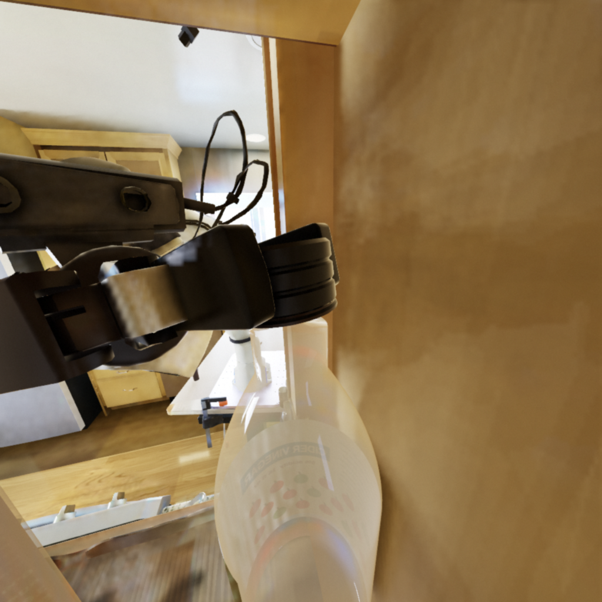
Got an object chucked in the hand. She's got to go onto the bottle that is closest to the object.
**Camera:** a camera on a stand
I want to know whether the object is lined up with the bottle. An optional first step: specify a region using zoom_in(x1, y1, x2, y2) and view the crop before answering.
zoom_in(230, 210, 400, 380)
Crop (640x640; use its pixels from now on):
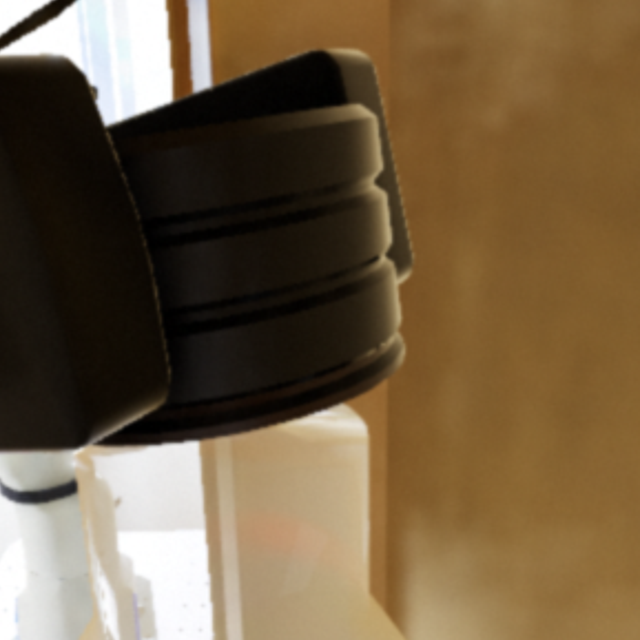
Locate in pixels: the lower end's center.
(217,376)
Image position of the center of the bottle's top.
(222,435)
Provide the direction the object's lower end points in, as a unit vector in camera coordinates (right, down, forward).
[0.15, 0.96, 0.24]
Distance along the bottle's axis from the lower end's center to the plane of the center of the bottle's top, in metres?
0.0067 m
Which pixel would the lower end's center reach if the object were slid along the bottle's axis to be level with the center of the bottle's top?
(222,452)
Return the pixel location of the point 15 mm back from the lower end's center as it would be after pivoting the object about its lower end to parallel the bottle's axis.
(205,186)
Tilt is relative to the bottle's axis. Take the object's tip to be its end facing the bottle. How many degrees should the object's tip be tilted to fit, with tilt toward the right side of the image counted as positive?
-6°
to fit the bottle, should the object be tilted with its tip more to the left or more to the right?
left
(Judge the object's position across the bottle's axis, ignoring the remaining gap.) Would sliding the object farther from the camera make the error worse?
No
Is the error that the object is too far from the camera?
No
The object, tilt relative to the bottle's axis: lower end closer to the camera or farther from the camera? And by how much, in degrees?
closer, 5°
